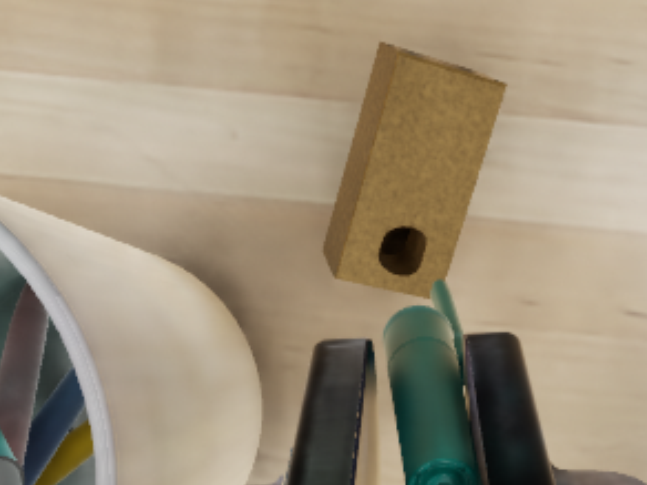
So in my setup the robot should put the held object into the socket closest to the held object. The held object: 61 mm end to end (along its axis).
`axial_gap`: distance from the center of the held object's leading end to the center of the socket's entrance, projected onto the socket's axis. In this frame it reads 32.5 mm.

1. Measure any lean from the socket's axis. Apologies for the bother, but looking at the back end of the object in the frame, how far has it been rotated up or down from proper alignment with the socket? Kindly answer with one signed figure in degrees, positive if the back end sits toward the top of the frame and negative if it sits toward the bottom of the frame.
-1.7°
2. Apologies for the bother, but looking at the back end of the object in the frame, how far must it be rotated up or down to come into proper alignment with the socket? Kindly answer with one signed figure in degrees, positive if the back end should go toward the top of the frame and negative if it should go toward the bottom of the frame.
+1.7°
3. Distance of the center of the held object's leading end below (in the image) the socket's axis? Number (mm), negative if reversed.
-3.7
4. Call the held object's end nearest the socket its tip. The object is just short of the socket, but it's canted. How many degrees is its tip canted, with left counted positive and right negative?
-9.1°
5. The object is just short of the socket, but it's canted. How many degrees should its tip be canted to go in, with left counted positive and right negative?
+9.1°
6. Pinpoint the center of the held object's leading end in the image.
(438, 287)
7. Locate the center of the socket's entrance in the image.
(402, 250)
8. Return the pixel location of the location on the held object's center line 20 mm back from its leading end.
(449, 337)
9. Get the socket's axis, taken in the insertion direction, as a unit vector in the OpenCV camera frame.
[-0.26, -0.35, 0.90]
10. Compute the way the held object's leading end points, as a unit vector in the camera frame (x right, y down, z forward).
[-0.10, -0.38, 0.92]
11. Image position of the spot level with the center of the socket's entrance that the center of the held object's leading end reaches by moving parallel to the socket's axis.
(398, 232)
